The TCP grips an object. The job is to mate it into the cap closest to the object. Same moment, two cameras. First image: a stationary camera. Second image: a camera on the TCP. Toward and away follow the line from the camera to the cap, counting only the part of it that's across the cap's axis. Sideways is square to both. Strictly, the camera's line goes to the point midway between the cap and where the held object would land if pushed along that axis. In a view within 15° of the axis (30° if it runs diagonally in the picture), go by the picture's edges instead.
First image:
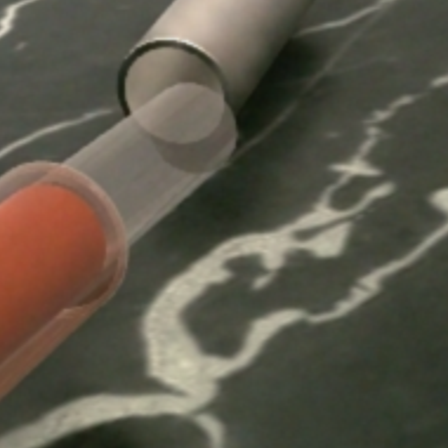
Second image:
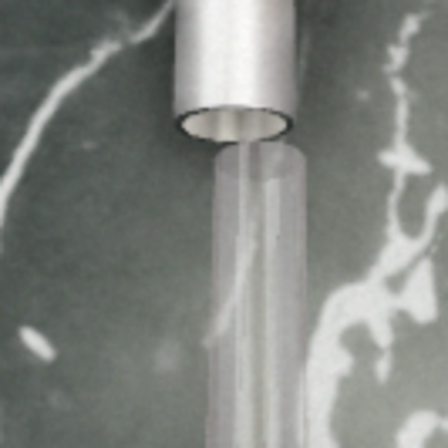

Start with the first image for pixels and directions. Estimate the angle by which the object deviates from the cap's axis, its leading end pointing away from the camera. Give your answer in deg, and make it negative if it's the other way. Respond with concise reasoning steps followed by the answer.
Leading end at (192, 128)
30 mm back along its center line: (82, 216)
If it were straight, that would be at (94, 263)
The difference has a component of 28.4 px nearer to the camera
At about 8.23 px/mm, that's 28.4 / 8.23 = 3.5 mm
Its back end leans asin(3.5 / 30) = 7° that way, so its leading end points further from the camera
Final answer: +7

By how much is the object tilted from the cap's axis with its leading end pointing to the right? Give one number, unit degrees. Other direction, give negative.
+7

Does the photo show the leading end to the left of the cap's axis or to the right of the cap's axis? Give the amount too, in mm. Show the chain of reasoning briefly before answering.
Leading end at (192, 128), cap at (174, 96)
Gap along the axis ≈ 3.5 mm
Pushed straight in, it lands at (202, 114)
Its miss has a component of 33.8 px to the right
Scale that way ≈ 8.86 px/mm
Offset = 33.8 / 8.86 = 3.8 mm
Final answer: Right, 3.8 mm
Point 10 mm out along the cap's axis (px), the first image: (144, 135)
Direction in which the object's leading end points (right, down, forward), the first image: [0.39, -0.31, 0.87]
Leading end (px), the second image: (260, 161)
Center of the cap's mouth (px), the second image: (234, 125)
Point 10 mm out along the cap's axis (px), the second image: (234, 210)
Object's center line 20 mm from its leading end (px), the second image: (258, 328)
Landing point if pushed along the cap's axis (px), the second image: (260, 131)
